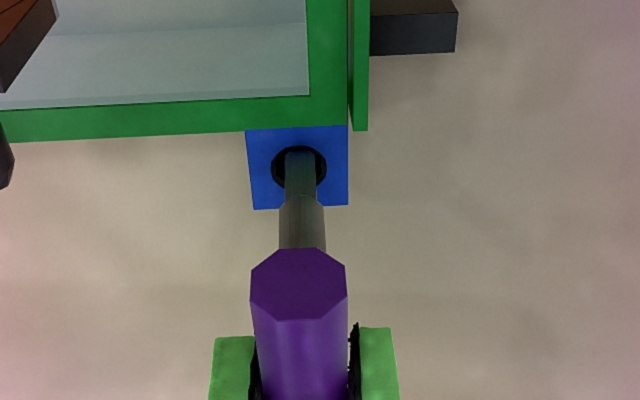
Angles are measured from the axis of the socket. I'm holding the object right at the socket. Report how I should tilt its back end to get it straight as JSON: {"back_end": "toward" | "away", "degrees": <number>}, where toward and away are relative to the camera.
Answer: {"back_end": "toward", "degrees": 4}

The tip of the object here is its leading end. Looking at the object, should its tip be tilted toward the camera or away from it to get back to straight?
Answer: away

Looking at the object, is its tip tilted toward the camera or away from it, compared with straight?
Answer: toward

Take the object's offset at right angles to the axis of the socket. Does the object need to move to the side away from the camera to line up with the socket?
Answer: Yes

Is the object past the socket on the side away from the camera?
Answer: No
